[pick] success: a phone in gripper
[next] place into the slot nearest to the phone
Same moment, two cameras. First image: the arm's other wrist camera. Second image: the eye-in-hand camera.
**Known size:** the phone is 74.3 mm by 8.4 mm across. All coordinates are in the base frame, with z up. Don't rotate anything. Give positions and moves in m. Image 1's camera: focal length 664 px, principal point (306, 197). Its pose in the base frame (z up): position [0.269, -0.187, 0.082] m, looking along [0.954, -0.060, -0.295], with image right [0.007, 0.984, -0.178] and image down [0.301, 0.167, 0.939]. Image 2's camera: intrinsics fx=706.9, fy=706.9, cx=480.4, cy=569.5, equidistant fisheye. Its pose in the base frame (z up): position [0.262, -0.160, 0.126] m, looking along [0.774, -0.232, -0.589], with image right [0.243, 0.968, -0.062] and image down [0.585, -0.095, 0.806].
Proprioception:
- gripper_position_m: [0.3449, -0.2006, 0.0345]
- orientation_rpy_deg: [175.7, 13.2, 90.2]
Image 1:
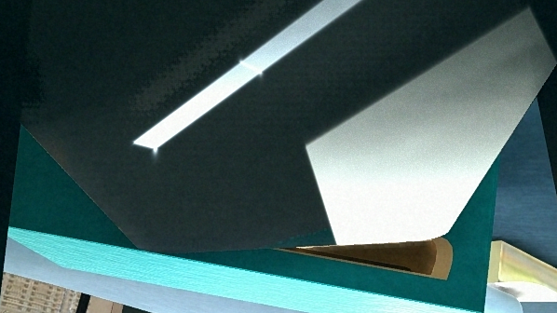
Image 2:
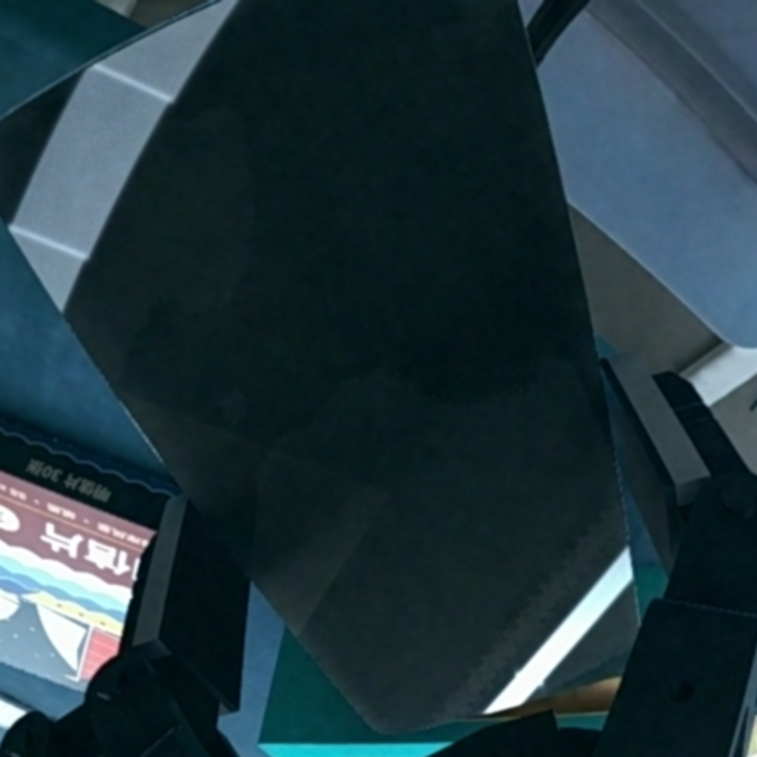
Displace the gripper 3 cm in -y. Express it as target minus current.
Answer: [0.0000, -0.0300, 0.0000]
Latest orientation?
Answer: [175.7, 13.2, 90.2]
